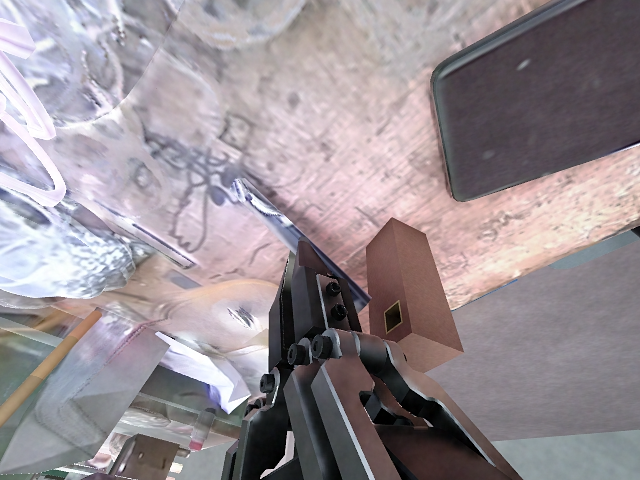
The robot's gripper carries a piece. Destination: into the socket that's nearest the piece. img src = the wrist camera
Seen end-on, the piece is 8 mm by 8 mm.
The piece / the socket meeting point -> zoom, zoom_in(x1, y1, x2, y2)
zoom_in(320, 260, 420, 360)
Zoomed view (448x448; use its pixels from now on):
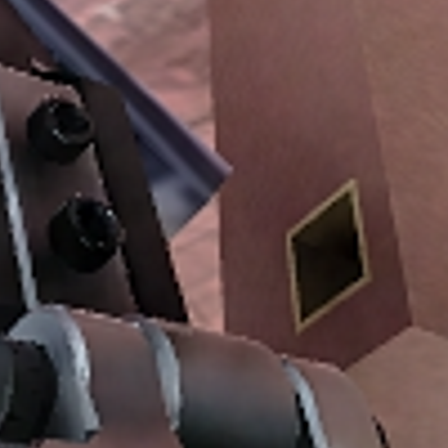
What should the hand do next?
Tilt the piece's rear end 23 deg down in the image and 22 deg closer to the camera, pivoting on its leading end. Twist it 9 deg clockwise, as seen from its rear end. Then guide it straight in.
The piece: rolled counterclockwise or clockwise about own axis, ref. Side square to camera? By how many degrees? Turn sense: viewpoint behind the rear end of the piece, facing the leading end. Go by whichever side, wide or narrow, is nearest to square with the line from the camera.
clockwise, 34 deg
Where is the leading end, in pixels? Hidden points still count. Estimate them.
[199, 207]
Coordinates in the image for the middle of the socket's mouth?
[325, 255]
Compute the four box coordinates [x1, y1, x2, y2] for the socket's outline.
[291, 187, 364, 323]
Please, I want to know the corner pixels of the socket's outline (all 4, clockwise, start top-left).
[291, 236], [350, 187], [364, 276], [300, 323]
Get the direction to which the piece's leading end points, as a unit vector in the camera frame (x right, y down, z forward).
[0.72, 0.67, -0.21]
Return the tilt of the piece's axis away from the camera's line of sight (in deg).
86 deg
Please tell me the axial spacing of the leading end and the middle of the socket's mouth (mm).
16.2 mm
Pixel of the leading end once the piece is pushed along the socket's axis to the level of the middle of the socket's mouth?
[324, 256]
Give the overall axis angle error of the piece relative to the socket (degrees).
31 deg
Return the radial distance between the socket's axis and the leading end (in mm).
0.2 mm
